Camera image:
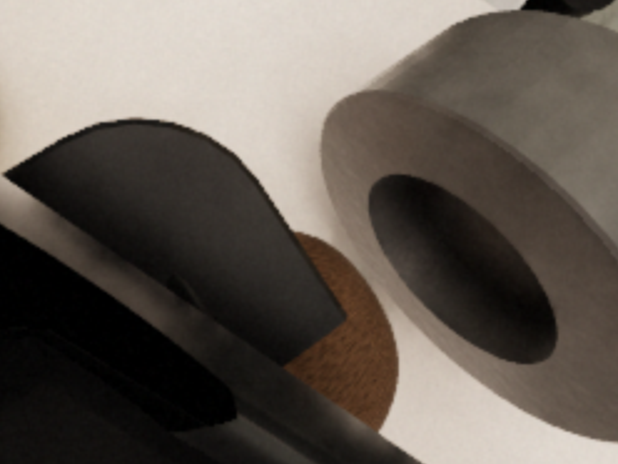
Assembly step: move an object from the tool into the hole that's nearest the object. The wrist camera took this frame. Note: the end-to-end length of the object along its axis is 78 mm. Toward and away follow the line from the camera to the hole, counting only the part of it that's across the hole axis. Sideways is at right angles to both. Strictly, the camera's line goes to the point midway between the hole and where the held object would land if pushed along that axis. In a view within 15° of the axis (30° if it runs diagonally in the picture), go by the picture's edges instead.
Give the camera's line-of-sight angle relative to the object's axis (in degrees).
79°
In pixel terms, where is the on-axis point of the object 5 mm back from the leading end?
(348, 303)
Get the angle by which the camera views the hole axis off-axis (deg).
65°
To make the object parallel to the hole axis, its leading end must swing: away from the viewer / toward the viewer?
away
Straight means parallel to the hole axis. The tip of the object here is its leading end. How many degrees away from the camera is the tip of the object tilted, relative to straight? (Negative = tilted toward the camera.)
-6°
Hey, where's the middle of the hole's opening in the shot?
(447, 270)
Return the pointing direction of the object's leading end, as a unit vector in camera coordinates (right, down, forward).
[0.85, -0.51, 0.15]
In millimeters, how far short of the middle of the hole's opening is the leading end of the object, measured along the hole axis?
19.0 mm
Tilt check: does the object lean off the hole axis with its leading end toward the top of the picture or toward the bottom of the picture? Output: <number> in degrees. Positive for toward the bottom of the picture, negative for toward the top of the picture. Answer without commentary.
+7
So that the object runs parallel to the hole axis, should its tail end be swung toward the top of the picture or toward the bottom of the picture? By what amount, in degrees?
down, 7°
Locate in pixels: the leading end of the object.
(367, 291)
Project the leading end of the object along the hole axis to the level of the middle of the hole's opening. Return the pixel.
(428, 240)
